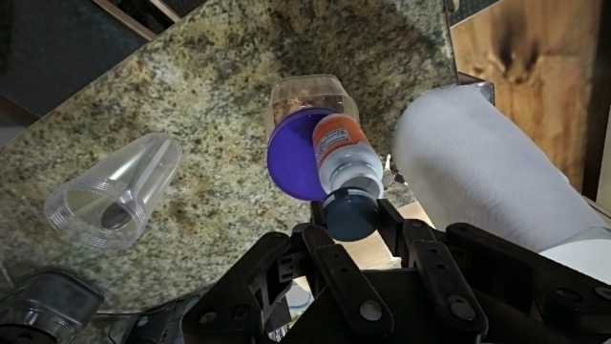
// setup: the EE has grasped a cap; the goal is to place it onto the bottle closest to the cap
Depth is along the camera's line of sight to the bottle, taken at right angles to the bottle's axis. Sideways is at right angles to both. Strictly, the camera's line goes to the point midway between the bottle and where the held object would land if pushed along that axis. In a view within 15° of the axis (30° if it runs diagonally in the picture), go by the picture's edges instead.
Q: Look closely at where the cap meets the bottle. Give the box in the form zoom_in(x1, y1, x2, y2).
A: zoom_in(280, 140, 430, 290)
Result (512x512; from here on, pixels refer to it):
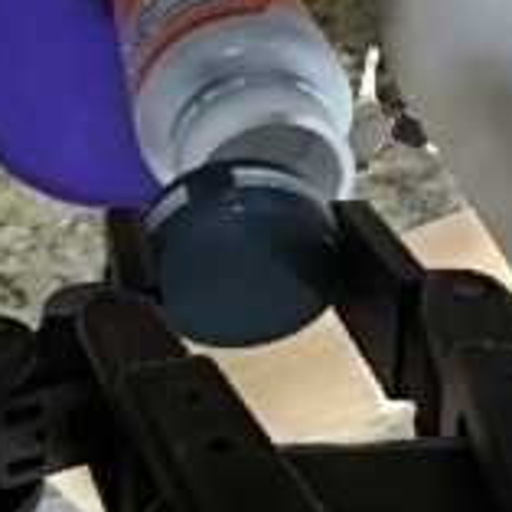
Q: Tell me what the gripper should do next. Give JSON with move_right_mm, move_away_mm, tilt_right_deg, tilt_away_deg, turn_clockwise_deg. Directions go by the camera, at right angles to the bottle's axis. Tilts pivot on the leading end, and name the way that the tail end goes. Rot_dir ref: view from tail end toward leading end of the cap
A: {"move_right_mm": 10.0, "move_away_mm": -0.4, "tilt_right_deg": 2, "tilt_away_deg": -2, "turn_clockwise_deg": 0}
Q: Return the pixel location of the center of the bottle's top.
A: (268, 185)
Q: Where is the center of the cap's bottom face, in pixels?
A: (232, 233)
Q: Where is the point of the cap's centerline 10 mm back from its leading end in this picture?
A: (241, 269)
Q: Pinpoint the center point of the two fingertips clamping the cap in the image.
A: (233, 245)
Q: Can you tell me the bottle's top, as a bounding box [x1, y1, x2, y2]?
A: [181, 111, 355, 252]
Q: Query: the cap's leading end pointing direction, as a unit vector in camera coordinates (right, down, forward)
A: [-0.04, -0.57, 0.82]
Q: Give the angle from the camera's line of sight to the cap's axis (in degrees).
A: 45°
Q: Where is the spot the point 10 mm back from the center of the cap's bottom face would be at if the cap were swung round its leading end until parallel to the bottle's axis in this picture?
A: (242, 267)
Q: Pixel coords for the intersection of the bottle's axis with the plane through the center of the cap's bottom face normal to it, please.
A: (280, 216)
